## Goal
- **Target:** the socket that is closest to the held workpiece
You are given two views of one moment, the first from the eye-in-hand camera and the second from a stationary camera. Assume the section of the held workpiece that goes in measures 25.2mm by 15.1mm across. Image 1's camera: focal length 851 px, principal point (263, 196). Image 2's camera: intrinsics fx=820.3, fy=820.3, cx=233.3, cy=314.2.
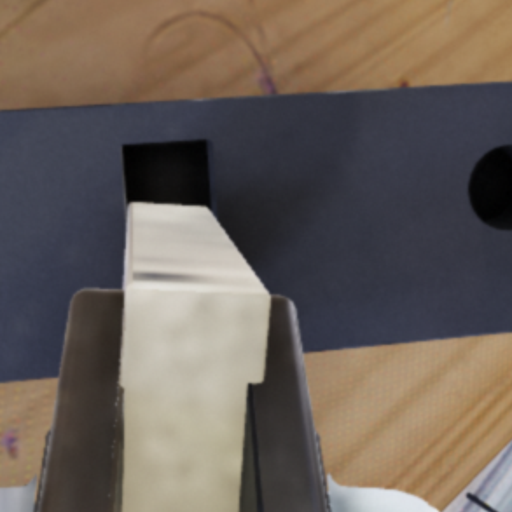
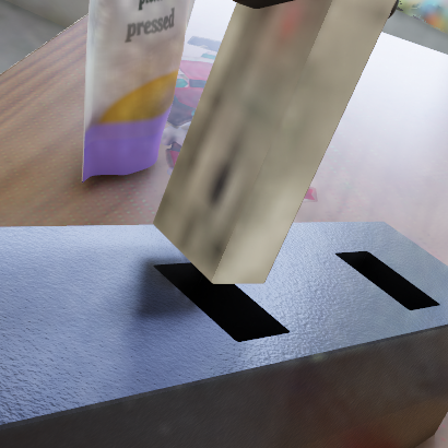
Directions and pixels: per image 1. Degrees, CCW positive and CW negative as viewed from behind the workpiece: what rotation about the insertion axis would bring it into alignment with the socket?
8°

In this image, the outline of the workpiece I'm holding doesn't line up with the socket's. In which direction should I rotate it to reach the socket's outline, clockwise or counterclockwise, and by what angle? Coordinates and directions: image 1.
Counterclockwise, 8°.

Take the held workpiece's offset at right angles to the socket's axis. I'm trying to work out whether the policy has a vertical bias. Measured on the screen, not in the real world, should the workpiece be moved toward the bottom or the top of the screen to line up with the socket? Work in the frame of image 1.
Top

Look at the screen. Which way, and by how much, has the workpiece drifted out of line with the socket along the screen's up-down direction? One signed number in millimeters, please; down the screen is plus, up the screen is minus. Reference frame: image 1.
+10.1 mm

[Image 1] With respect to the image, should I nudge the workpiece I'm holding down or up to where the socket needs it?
up

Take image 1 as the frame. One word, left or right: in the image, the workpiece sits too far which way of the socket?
left
